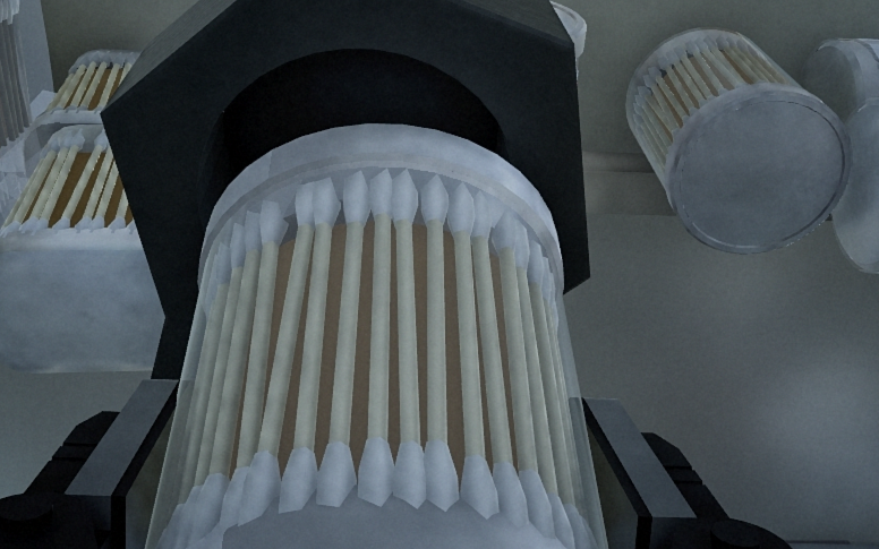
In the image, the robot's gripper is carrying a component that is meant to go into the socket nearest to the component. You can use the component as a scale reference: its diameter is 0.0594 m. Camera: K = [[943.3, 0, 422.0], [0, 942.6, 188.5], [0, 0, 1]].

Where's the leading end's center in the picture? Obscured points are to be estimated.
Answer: x=382, y=260
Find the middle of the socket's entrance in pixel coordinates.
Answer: x=358, y=201
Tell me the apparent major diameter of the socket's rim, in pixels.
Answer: 321 px
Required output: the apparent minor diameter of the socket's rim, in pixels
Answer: 282 px
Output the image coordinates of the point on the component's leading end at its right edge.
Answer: x=556, y=264
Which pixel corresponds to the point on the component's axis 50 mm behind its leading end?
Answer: x=378, y=532
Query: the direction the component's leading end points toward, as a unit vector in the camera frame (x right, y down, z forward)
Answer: [-0.02, -0.65, 0.76]
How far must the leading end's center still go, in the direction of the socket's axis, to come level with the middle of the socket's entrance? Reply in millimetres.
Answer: 19.7 mm
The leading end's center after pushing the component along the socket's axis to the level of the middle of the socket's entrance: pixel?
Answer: x=382, y=206
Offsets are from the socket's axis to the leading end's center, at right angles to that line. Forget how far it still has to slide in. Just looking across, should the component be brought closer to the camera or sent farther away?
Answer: closer
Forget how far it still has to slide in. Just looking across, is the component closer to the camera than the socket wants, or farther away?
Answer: farther away
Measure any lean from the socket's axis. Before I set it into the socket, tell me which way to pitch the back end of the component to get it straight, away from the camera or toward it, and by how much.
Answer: Toward the camera by 13°
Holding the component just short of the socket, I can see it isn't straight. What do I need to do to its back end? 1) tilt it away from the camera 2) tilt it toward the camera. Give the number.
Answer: 2
